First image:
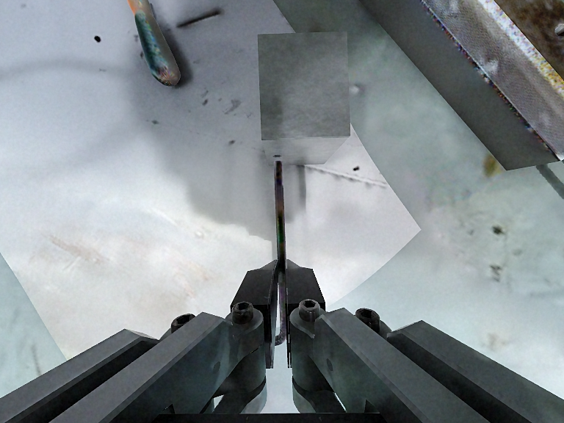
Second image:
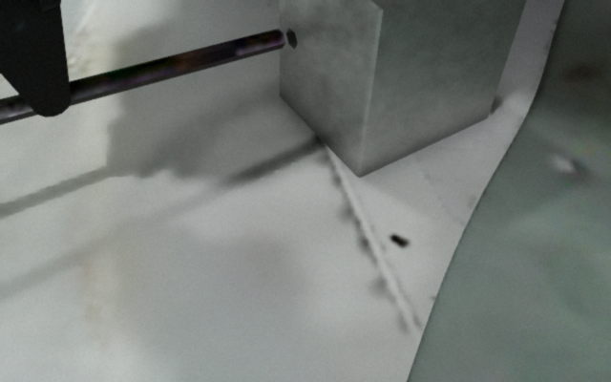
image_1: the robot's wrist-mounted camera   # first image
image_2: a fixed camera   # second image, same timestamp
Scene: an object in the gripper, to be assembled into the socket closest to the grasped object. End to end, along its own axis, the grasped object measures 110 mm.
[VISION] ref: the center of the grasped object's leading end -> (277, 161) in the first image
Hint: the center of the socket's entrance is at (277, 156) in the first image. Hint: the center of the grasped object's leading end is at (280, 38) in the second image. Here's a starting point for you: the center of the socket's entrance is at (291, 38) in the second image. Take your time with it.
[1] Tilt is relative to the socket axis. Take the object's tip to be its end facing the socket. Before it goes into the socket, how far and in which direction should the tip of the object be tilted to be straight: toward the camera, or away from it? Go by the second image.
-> 2.6° toward the camera

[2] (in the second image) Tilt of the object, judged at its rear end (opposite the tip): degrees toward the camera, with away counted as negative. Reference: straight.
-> 2.6°

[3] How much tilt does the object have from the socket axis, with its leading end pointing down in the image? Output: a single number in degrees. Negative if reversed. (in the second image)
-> 3.2

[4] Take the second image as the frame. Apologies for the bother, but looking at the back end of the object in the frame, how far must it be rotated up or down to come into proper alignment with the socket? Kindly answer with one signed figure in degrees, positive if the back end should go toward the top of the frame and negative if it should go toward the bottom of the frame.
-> -3.2°

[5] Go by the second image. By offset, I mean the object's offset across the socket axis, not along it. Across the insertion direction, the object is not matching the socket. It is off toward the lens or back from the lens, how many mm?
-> Toward the lens, 1.3 mm.
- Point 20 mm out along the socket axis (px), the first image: (278, 187)
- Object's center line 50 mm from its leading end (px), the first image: (281, 242)
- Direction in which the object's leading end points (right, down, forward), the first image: [-0.04, -1.00, 0.07]
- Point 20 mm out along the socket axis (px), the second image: (230, 59)
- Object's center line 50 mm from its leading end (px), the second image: (108, 83)
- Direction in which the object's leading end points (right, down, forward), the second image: [0.83, -0.34, 0.44]
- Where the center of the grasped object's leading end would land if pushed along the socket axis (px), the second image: (292, 34)
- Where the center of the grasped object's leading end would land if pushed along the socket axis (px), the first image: (277, 155)

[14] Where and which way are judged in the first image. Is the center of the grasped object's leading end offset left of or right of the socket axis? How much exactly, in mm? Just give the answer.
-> Right, 0.4 mm

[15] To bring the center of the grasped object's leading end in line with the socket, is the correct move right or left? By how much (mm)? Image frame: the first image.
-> Left, 0.4 mm

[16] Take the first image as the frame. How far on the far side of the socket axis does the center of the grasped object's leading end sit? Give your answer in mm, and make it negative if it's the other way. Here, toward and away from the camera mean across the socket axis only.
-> -1.6

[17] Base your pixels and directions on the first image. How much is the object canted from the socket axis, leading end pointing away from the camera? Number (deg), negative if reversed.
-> 4.1

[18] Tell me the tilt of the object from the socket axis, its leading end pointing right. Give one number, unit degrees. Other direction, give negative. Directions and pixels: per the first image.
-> -0.1
